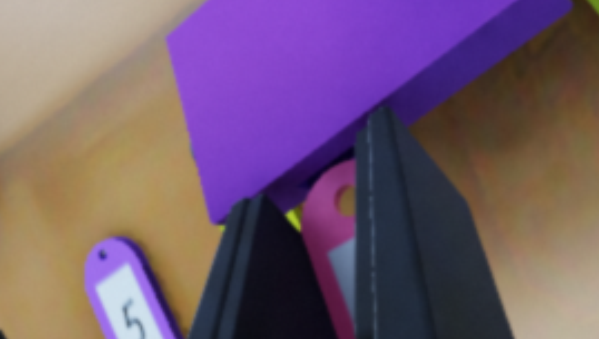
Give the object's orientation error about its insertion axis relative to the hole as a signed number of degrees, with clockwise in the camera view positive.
16°
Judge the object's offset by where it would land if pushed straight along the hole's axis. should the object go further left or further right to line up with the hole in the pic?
further right
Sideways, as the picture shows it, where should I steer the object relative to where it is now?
Further right
